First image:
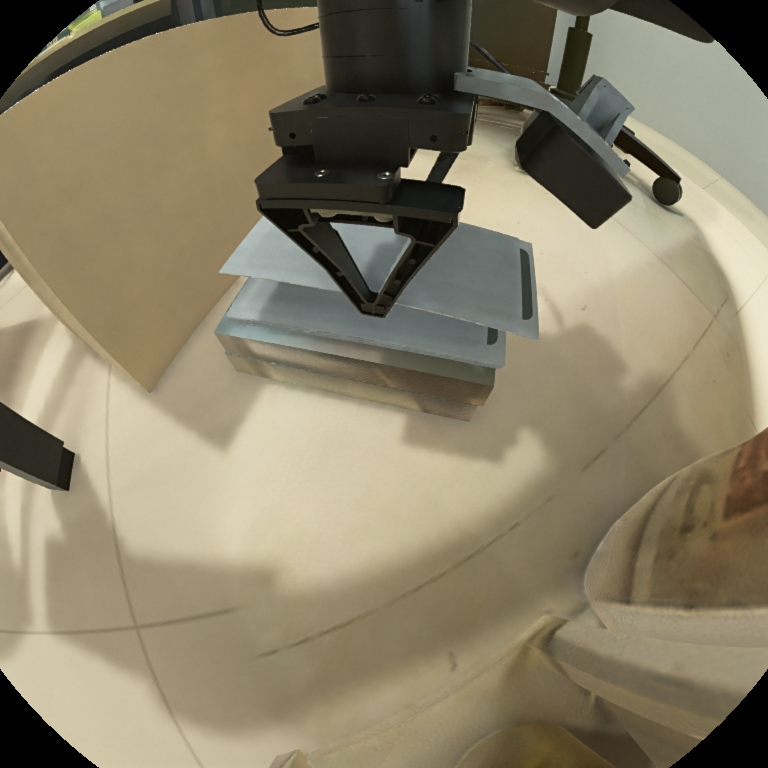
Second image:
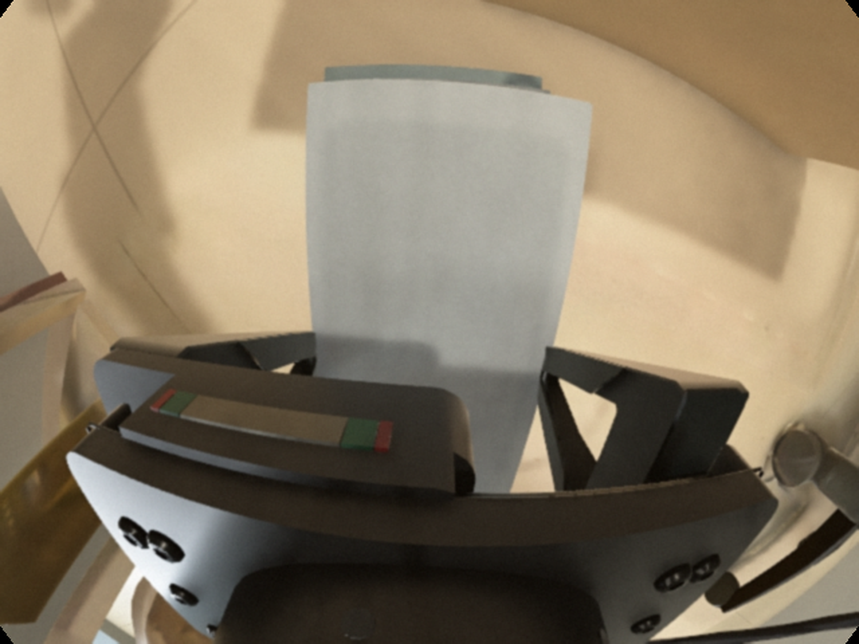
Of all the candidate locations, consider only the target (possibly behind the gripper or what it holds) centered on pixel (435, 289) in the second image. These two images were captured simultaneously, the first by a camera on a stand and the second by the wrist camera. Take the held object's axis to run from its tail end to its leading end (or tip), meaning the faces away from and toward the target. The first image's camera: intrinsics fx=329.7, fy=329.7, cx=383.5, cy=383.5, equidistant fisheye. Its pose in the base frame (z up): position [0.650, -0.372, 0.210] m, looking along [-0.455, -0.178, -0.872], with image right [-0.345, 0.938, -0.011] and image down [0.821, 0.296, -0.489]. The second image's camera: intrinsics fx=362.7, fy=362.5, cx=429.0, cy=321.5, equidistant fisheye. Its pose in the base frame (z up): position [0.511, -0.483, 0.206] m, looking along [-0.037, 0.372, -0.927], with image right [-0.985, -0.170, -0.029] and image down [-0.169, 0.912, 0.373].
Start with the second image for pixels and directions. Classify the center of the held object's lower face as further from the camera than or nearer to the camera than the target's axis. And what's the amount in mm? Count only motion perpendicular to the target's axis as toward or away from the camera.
Further, 14.2 mm
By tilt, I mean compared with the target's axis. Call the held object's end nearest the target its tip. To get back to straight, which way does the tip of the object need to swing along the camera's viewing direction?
Away from the camera
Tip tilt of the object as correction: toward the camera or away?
As correction, the tip should be tilted 4° away from the camera.
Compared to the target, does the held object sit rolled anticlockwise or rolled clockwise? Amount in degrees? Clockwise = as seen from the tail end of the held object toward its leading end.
Clockwise, 1°
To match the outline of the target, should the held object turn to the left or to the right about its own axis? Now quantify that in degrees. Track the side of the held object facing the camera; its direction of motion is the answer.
Left, 1°
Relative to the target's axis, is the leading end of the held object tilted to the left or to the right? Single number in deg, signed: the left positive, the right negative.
-1
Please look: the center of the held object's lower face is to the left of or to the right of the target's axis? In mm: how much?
Left, 0.3 mm
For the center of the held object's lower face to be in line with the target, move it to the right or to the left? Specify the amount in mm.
Right, 0.3 mm
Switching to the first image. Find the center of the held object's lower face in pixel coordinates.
(387, 247)
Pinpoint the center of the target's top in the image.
(366, 283)
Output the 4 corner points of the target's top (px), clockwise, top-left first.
(276, 237), (498, 266), (497, 361), (224, 315)
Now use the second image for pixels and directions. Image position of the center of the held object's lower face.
(430, 355)
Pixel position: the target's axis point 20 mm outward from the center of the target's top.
(434, 305)
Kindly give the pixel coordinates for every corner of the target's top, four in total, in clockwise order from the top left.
(338, 78), (552, 89), (505, 451), (347, 443)
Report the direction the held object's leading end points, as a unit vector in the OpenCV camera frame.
[0.05, -0.43, 0.90]
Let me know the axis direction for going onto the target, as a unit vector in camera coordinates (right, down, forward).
[0.03, -0.37, 0.93]
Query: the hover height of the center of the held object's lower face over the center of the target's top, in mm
32.5 mm
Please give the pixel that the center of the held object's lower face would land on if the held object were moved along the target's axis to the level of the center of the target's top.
(432, 321)
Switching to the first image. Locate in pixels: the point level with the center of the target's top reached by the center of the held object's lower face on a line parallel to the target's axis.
(387, 287)
